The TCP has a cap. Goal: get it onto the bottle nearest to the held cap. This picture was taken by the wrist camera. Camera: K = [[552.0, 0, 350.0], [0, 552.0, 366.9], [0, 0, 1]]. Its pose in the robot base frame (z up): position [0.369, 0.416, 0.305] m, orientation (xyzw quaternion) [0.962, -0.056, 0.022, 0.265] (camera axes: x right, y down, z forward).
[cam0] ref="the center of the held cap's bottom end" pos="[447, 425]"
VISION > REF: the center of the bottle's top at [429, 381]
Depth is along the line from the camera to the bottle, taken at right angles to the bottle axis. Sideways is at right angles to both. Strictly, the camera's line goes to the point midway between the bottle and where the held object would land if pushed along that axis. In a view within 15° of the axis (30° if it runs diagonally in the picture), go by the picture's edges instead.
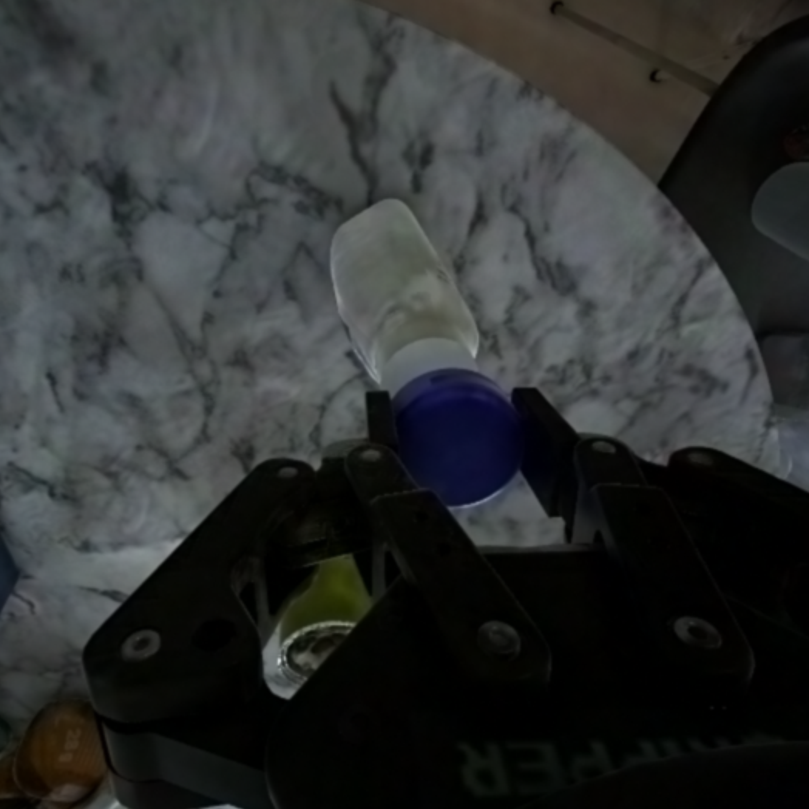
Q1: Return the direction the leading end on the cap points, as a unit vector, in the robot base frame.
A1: [0.05, -0.17, -0.99]
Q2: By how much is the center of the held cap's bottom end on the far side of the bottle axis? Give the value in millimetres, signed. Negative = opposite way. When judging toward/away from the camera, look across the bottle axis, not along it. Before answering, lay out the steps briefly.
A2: Leading end at [447, 425], bottle at [429, 381]
Gap along the axis ≈ 34.6 mm
Pushed straight on, it lands at [425, 368]
Its miss has a component of 12.7 px nearer to the camera
Scale that way ≈ 2.28 px/mm
Offset = 12.7 / 2.28 = 5.6 mm
Answer: -5.6
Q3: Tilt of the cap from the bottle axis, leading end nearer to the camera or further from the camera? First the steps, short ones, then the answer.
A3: If it were straight, the cap would be seen about 39° from end-on
It's seen about 29° from end-on
Its rear end leans 39 - 29 = 10° nearer to the camera, so its leading end points further from the camera
Answer: Further
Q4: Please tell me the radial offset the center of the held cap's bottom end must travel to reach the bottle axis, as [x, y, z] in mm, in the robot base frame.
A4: [1.2, -5.4, 0.0]
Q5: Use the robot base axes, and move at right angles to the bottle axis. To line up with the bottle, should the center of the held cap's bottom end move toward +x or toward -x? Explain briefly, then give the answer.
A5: Move to the right ≈ -0.3 mm, along [0.96, 0.27, 0.00]
Move further from the camera ≈ 5.6 mm, along [0.27, -0.96, 0.00]
x: -0.3 × 0.96 + 5.6 × 0.27 = 1.2 mm
Answer: +x
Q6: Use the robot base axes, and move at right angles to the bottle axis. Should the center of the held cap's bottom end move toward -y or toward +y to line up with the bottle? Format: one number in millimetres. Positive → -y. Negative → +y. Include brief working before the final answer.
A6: Move to the right ≈ -0.3 mm, along [0.96, 0.27, 0.00]
Move further from the camera ≈ 5.6 mm, along [0.27, -0.96, 0.00]
y: -0.3 × 0.27 + 5.6 × -0.96 = -5.5 mm
Answer: 5.5
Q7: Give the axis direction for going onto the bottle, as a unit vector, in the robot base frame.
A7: [0.00, 0.00, -1.00]
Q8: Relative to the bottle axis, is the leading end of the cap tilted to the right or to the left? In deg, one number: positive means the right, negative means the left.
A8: 0
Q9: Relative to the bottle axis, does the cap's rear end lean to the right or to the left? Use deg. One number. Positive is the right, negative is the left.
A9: 0
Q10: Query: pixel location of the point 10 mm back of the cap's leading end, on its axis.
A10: [452, 441]
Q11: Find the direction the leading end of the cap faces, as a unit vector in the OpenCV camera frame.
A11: [-0.01, -0.37, 0.93]
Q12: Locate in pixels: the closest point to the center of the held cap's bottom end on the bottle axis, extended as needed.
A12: [451, 439]
